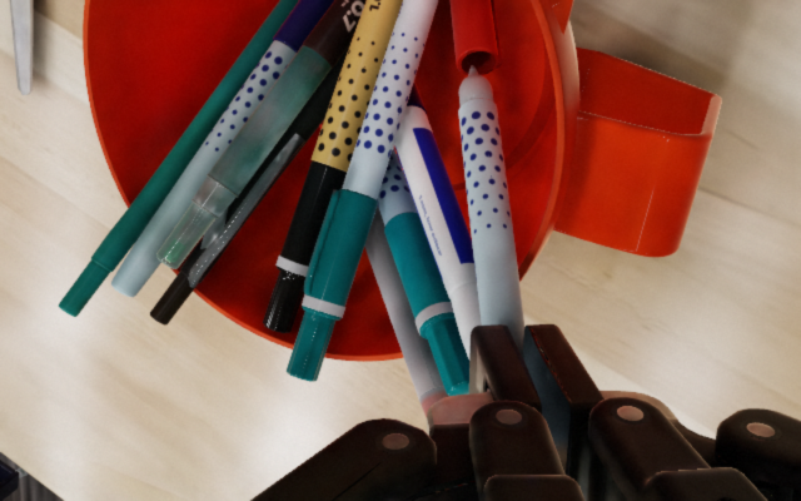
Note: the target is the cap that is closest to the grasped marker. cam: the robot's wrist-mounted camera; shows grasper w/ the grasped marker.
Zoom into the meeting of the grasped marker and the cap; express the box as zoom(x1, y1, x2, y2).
zoom(400, 0, 570, 170)
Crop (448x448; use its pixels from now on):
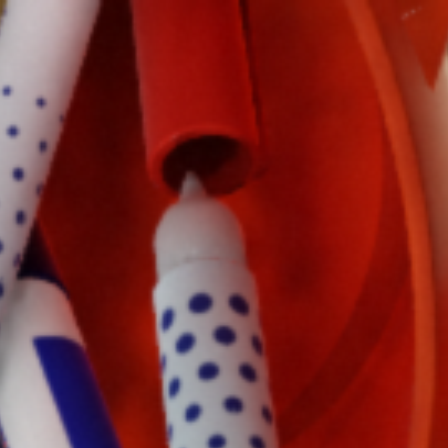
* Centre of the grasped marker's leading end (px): [190, 174]
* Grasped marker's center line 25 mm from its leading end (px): [214, 373]
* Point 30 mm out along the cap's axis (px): [236, 408]
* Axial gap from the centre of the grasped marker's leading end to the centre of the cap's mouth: 0.9 mm
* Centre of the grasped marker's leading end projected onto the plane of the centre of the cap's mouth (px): [190, 167]
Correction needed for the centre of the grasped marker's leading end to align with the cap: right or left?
Right
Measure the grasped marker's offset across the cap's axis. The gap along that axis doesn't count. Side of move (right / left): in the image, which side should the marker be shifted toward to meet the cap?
Right
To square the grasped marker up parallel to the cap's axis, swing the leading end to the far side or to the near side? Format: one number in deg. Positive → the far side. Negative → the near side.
-0.3
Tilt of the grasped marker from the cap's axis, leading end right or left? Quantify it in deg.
Left, 0.1 deg
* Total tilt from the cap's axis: 0.3 deg
